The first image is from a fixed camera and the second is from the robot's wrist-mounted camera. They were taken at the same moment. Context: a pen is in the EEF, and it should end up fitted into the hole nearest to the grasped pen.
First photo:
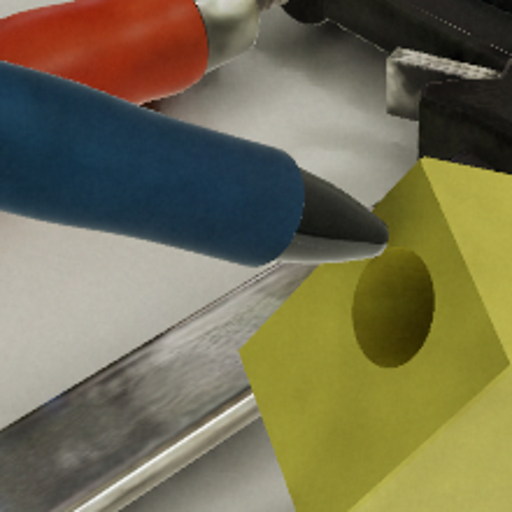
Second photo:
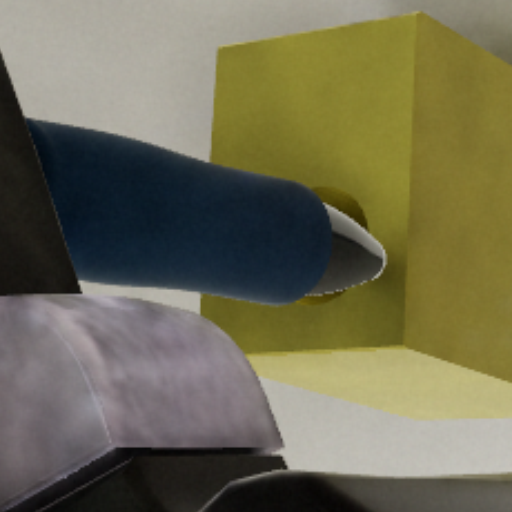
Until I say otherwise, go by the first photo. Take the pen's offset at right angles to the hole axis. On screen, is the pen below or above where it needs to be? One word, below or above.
above

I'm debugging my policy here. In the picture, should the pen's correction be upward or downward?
Downward

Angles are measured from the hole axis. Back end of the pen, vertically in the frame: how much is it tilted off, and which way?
4.4°, up

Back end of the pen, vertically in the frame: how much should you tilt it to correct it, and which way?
4.4°, down

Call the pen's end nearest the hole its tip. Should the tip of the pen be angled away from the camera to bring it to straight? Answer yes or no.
no

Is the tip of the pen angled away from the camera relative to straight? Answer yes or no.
yes

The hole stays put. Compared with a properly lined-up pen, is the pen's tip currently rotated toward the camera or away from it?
The tip is rotated 4.1° away from the camera.

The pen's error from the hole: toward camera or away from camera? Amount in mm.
Away from camera, 2.9 mm.

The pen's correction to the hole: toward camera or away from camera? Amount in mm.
Toward camera, 2.9 mm.

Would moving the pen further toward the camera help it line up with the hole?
Yes
